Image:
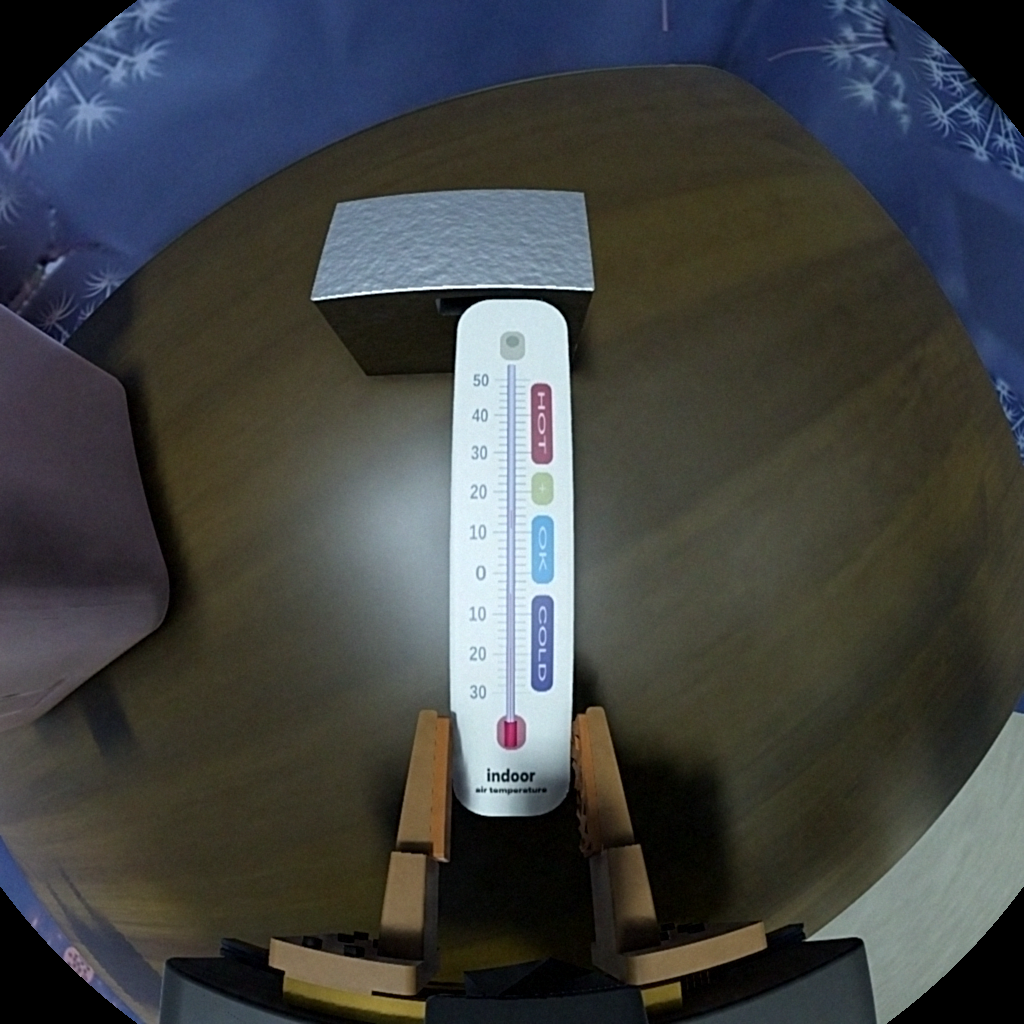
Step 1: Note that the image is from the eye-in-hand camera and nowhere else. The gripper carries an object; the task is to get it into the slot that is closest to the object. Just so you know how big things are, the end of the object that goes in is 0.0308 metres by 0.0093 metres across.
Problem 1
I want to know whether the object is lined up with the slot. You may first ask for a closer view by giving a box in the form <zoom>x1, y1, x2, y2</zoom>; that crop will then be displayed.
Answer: <zoom>330, 180, 810, 660</zoom>
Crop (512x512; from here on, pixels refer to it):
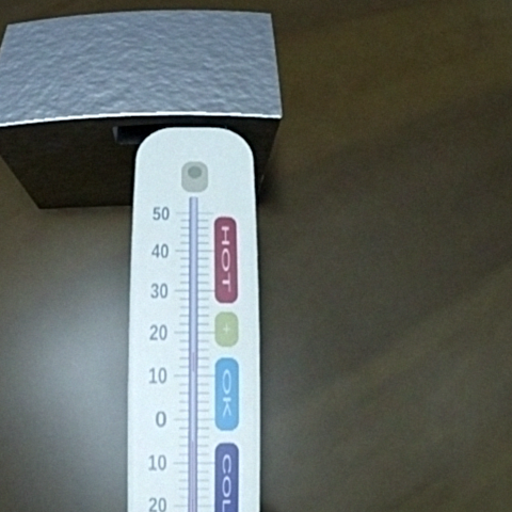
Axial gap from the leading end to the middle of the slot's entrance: 2.8 mm
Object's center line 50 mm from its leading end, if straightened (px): (193, 309)
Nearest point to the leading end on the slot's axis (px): (169, 141)
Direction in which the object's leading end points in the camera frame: [0.00, -0.99, 0.12]
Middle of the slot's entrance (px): (169, 133)
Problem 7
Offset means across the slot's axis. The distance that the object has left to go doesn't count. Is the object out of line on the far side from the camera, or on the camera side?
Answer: On the camera side, 4.0 mm.
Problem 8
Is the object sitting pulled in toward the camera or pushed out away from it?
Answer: Pulled in toward the camera, 4.0 mm.
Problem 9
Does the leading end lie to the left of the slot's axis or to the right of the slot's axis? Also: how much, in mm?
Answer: Right, 6.9 mm
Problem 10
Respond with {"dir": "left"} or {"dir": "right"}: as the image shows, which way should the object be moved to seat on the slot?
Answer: {"dir": "left"}
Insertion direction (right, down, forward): [0.01, -0.99, 0.12]
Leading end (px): (194, 134)
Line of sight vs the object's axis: 56°
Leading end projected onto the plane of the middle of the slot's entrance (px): (194, 126)
